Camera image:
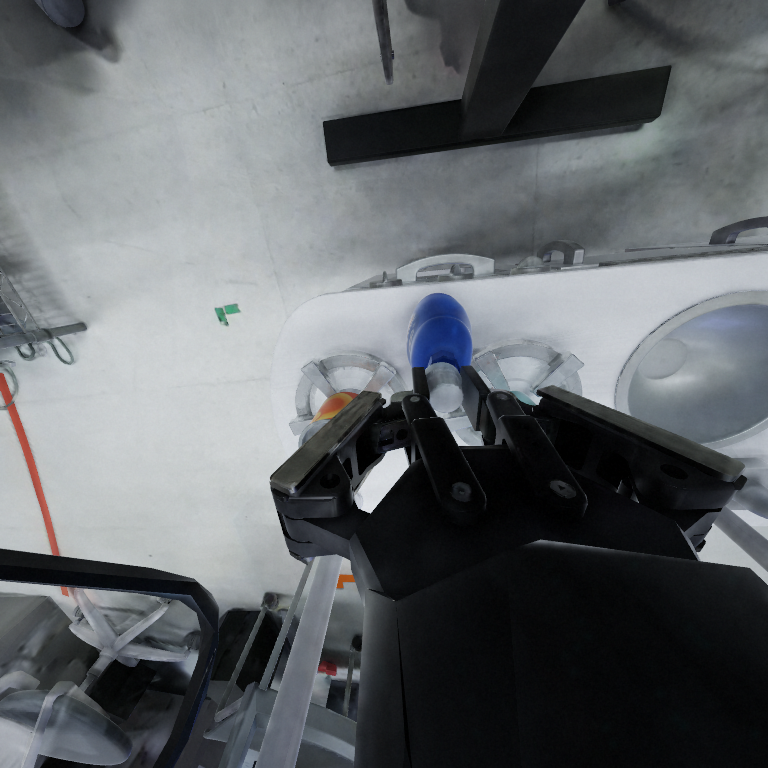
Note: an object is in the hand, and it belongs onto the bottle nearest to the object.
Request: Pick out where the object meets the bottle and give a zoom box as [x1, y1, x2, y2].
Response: [370, 320, 470, 420]
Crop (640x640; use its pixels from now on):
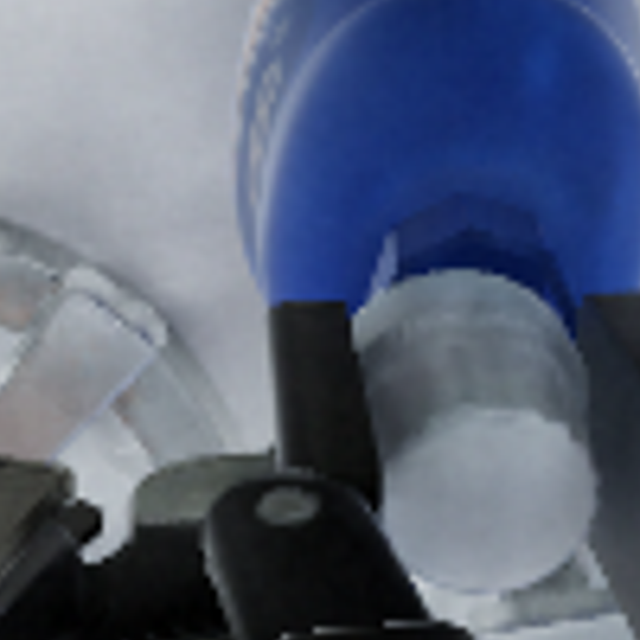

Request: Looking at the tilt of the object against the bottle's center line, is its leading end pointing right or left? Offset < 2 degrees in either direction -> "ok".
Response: Left

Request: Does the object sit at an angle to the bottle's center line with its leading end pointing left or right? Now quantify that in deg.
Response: 4 degrees left
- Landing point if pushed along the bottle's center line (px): [446, 374]
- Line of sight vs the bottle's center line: 22 degrees
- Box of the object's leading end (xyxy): [320, 268, 576, 497]
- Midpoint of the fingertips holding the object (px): [455, 392]
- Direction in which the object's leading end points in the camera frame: [0.03, -0.44, 0.90]
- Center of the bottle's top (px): [474, 323]
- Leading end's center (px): [448, 386]

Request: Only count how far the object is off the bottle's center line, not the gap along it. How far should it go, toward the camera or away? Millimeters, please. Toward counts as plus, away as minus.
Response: +4.8 mm

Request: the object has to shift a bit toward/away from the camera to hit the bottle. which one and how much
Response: toward, 4.8 mm

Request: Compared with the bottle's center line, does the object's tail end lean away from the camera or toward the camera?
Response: Away

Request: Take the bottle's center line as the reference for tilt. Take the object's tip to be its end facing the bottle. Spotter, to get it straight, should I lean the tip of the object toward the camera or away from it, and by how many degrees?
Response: Away from the camera, 3°
